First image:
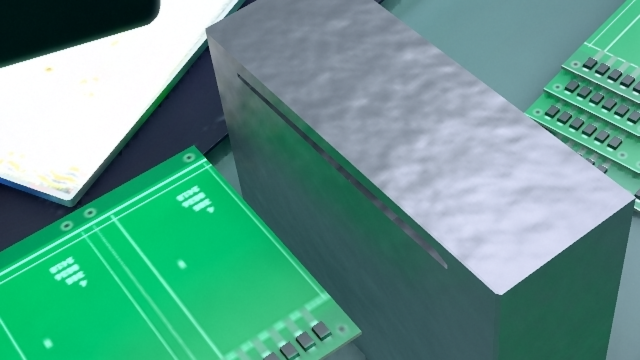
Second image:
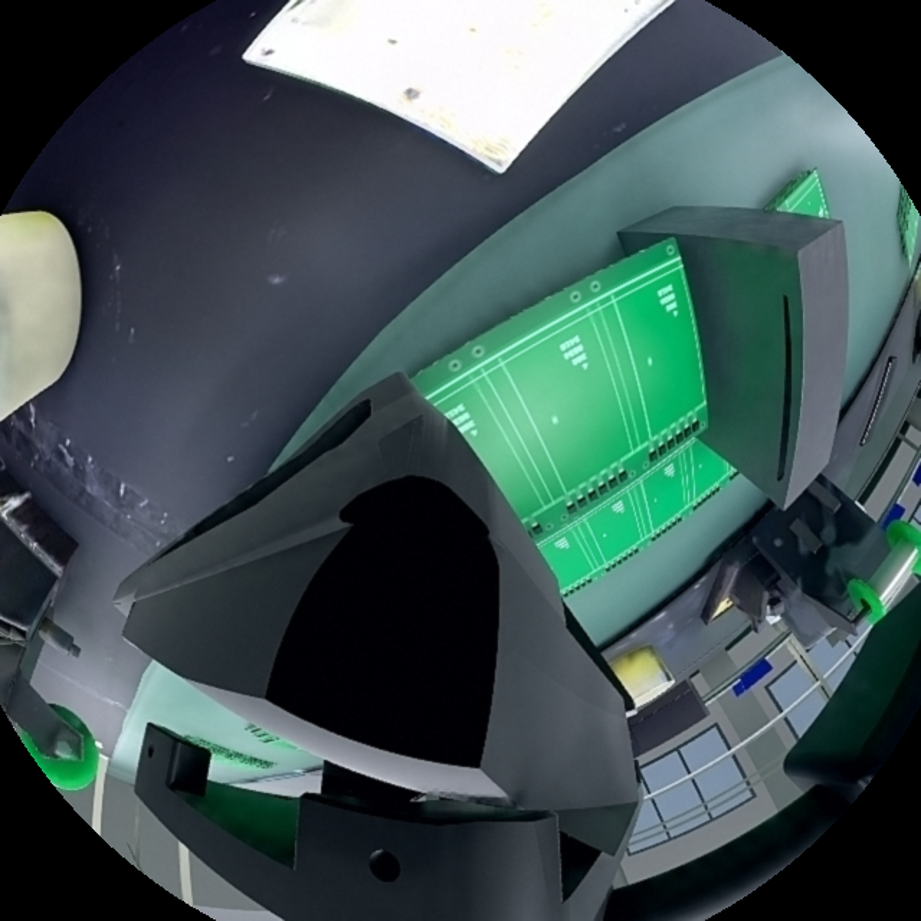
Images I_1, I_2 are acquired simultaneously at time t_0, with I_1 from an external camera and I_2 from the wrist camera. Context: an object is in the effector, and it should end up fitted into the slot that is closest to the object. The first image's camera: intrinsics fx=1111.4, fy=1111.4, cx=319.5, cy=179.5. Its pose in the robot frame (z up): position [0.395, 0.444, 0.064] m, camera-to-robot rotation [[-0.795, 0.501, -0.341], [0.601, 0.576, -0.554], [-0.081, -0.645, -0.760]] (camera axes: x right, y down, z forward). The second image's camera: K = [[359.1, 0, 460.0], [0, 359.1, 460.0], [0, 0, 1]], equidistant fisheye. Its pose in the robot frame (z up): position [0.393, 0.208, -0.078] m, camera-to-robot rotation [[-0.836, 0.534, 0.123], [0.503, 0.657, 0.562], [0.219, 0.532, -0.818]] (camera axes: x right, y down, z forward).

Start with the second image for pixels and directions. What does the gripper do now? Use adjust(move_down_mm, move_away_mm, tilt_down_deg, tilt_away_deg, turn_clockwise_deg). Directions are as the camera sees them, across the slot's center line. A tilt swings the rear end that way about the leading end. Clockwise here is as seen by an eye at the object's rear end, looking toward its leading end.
adjust(36.3, -9.6, 1, 2, 0)
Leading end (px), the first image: (271, 231)
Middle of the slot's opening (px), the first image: (333, 163)
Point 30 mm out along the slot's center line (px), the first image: (228, 228)
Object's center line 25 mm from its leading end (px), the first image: (190, 280)
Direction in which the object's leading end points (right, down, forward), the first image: [0.81, -0.48, 0.32]
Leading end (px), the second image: (698, 344)
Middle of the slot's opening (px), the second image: (786, 405)
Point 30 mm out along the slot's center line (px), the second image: (735, 451)
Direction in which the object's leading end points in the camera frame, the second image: [0.85, -0.51, -0.10]
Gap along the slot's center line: 11 mm
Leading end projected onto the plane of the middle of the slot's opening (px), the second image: (716, 331)
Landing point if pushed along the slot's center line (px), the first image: (304, 210)
